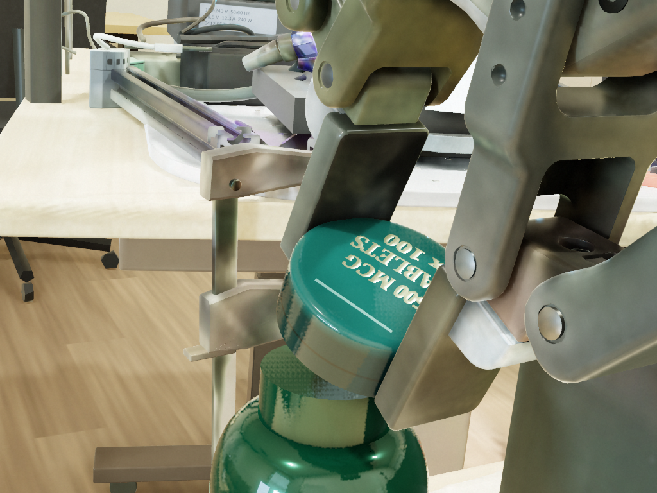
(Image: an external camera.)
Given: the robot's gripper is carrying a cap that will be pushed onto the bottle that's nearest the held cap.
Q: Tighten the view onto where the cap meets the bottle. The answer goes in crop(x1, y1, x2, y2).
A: crop(160, 143, 510, 493)
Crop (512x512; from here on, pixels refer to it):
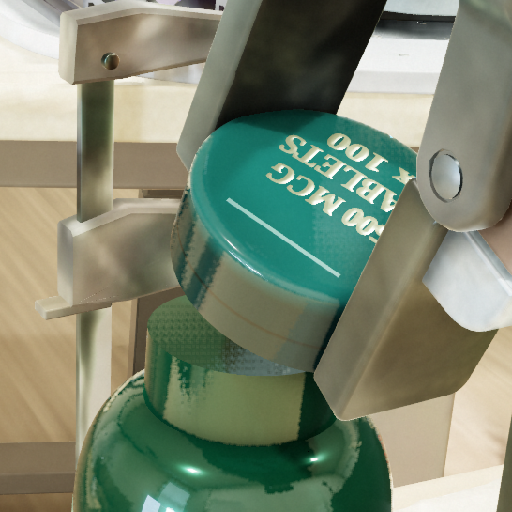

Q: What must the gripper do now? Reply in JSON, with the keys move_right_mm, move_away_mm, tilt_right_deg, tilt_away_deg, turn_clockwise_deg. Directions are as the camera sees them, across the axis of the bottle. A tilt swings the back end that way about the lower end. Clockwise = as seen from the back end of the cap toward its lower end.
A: {"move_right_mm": -7.7, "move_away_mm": 8.2, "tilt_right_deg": -11, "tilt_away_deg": 21, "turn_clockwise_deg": 0}

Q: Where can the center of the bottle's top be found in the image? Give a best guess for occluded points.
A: [247, 329]

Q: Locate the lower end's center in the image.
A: [306, 268]

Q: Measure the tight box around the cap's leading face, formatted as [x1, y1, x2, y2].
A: [169, 175, 439, 377]

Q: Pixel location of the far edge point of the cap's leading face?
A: [321, 182]

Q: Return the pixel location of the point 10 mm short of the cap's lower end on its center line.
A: [325, 217]

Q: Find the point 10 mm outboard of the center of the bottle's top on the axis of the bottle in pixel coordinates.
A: [253, 268]

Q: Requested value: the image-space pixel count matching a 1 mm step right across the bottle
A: 6.6

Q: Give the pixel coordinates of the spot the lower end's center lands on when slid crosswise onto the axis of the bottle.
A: [255, 242]

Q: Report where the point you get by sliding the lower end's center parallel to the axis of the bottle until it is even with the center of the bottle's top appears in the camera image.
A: [297, 358]
